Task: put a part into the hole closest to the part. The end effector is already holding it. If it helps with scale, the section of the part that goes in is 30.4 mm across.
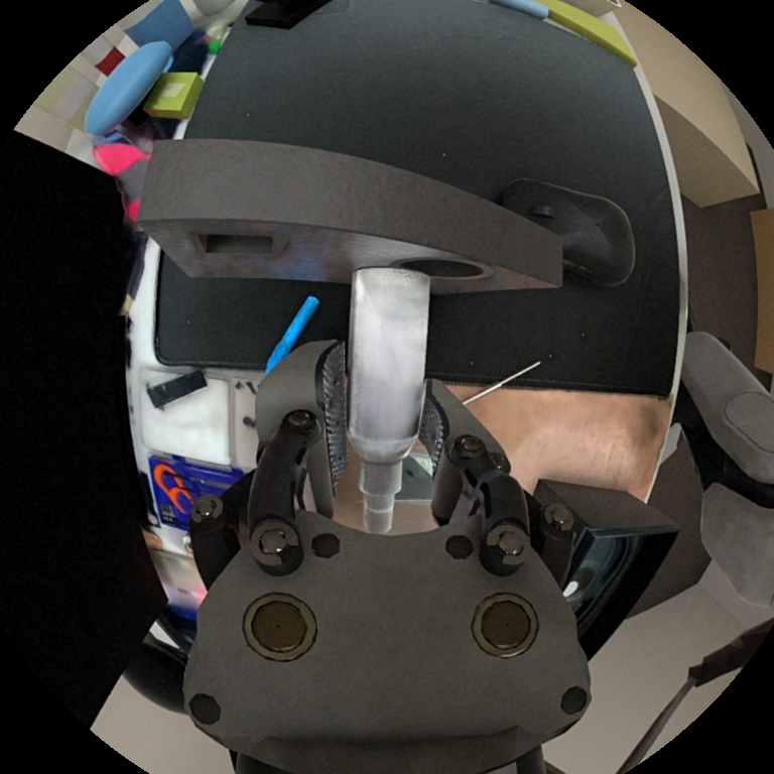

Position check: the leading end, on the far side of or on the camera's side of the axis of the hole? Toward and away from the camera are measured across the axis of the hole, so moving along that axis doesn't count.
Far side
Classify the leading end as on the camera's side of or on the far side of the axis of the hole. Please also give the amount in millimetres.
Far side, 6 mm
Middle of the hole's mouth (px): [441, 269]
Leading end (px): [391, 270]
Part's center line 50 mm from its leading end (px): [384, 393]
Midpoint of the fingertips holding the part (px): [383, 386]
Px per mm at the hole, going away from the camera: 0.6
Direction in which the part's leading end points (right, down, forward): [0.06, -0.98, -0.18]
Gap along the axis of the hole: 0 mm
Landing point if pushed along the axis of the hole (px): [391, 269]
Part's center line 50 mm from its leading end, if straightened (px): [384, 393]
